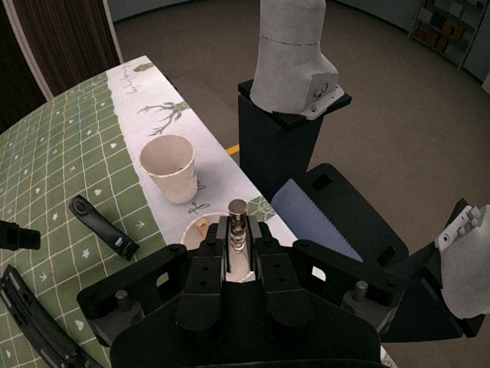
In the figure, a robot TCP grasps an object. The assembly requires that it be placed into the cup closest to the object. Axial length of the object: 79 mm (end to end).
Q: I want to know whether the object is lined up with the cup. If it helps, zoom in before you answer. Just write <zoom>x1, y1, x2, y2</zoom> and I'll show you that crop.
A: <zoom>140, 150, 350, 360</zoom>
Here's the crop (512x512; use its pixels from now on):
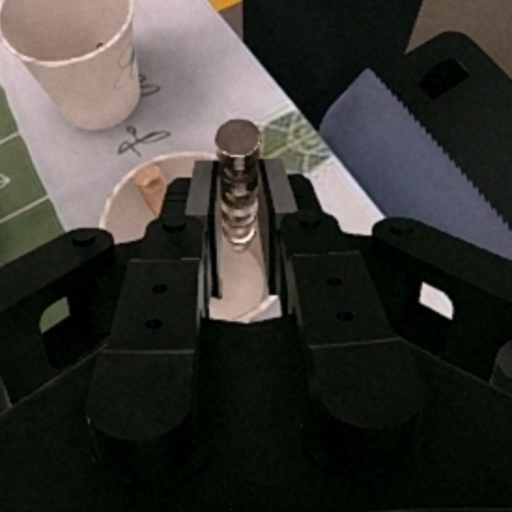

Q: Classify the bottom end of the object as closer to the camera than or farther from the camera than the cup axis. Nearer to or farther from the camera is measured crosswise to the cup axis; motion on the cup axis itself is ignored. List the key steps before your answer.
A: Lower end at (239, 243), cup at (193, 237)
Gap along the axis ≈ 5.5 mm
Pushed straight in, it lands at (239, 248)
Its miss has a component of 19.6 px closer to the camera
Scale that way ≈ 2.45 px/mm
Offset = 19.6 / 2.45 = 8.0 mm
Final answer: Closer

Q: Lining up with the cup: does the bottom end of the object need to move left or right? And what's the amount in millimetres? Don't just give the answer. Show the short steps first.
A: Lower end at (239, 243), cup at (193, 237)
Gap along the axis ≈ 5.5 mm
Pushed straight in, it lands at (239, 248)
Its miss has a component of 43.5 px right
Scale that way ≈ 2.61 px/mm
Offset = 43.5 / 2.61 = 16.7 mm
Final answer: 16.7 mm left
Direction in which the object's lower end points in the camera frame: [-0.02, 0.59, 0.81]
